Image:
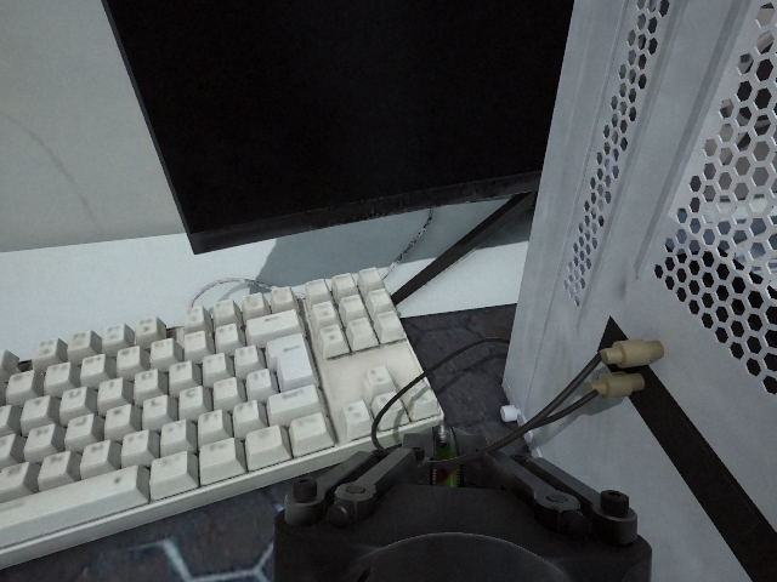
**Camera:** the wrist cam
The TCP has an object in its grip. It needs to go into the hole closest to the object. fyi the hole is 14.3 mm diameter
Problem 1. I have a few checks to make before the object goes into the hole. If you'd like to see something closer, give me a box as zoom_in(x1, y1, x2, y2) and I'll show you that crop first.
zoom_in(370, 380, 500, 510)
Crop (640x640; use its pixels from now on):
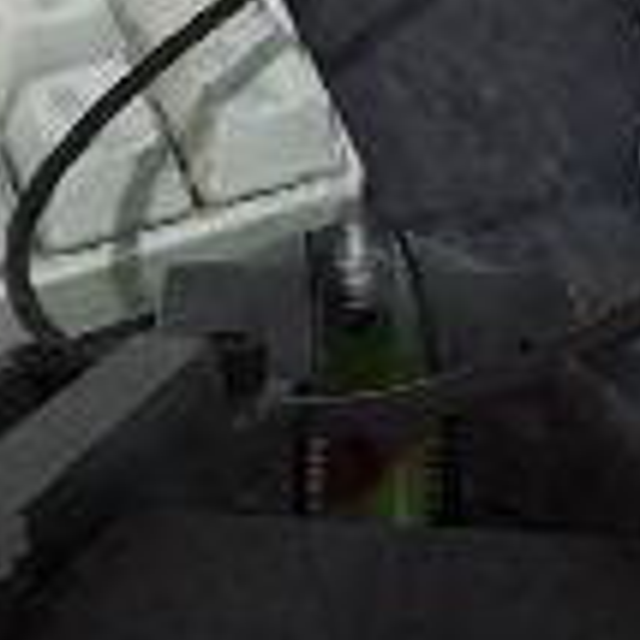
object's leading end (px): (351, 296)
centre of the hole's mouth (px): (318, 436)
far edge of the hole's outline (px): (323, 371)
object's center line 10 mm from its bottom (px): (355, 230)
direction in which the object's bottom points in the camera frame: [0.02, 0.82, 0.57]
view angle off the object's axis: 38°
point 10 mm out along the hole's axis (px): (321, 382)
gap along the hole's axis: 12.1 mm
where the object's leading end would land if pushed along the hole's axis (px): (346, 363)
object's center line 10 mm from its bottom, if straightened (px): (355, 238)

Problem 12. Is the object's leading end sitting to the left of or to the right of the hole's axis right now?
right

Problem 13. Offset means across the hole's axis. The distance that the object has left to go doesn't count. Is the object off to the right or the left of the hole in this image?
The right

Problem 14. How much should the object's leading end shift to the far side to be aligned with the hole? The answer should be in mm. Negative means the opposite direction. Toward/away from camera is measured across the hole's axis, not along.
-8.5

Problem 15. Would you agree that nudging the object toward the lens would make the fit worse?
No
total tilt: 5°
